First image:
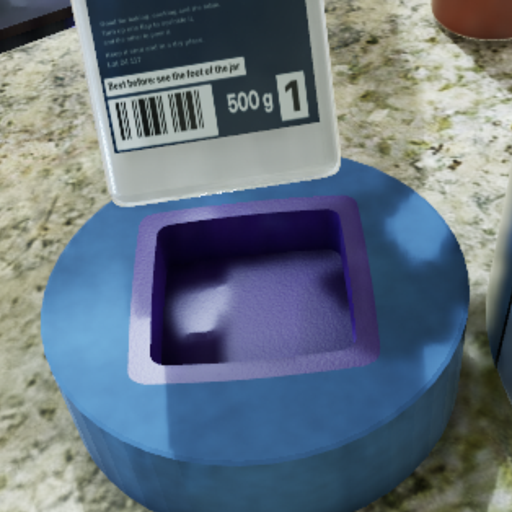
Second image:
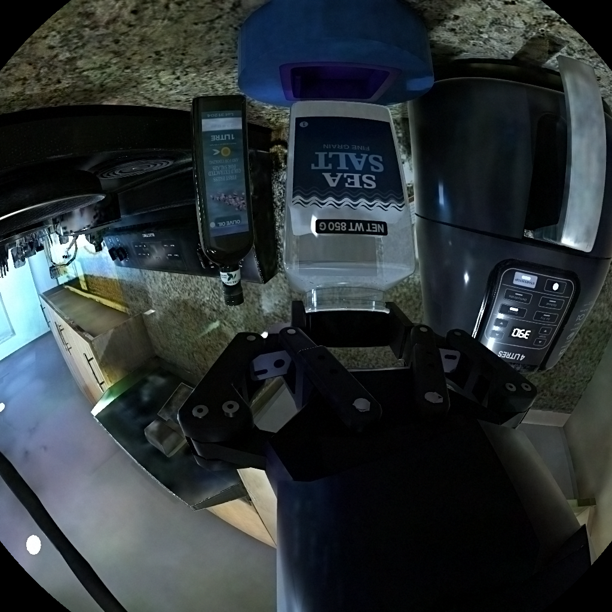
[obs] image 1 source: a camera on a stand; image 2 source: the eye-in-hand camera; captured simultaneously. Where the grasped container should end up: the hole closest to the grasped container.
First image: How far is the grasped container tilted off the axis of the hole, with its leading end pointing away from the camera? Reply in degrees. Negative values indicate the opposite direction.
-32
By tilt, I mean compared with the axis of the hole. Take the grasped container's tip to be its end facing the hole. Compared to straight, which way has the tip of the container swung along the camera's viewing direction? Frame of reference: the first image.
Toward the camera
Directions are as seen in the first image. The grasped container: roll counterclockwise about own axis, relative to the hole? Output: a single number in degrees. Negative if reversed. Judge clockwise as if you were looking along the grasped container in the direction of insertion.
1
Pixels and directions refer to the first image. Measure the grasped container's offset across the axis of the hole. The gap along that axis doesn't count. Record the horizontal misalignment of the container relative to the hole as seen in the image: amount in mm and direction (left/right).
1.3 mm left
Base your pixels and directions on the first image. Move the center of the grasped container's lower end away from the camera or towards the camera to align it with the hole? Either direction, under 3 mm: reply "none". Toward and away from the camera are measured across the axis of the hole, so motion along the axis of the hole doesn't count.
towards
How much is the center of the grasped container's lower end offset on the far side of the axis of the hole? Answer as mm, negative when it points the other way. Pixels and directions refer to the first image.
5.2
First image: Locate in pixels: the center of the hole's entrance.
(249, 282)
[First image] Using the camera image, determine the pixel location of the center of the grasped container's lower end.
(230, 178)
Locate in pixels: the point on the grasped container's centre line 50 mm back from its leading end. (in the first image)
(207, 24)
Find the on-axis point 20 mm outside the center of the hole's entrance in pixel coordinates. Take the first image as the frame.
(244, 244)
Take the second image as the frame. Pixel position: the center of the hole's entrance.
(336, 84)
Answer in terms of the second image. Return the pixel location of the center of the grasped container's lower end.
(337, 131)
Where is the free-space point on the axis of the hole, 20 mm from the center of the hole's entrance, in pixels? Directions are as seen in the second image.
(337, 104)
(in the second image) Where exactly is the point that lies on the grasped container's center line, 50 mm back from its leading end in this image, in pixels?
(340, 179)
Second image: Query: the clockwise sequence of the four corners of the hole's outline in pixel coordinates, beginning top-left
(288, 66), (393, 71), (369, 99), (293, 98)
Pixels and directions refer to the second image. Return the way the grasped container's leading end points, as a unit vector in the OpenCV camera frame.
[0.01, -0.99, 0.12]
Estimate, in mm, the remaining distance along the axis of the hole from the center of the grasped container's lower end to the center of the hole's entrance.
46.6 mm
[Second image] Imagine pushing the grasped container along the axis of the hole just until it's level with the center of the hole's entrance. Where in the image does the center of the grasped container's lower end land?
(334, 82)
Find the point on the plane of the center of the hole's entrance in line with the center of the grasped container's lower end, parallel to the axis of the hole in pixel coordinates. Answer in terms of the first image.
(244, 273)
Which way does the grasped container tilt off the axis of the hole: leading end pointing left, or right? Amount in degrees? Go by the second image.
left, 1°
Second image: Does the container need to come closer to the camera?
No.
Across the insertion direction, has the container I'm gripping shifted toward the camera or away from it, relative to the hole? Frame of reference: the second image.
It has shifted toward the camera.
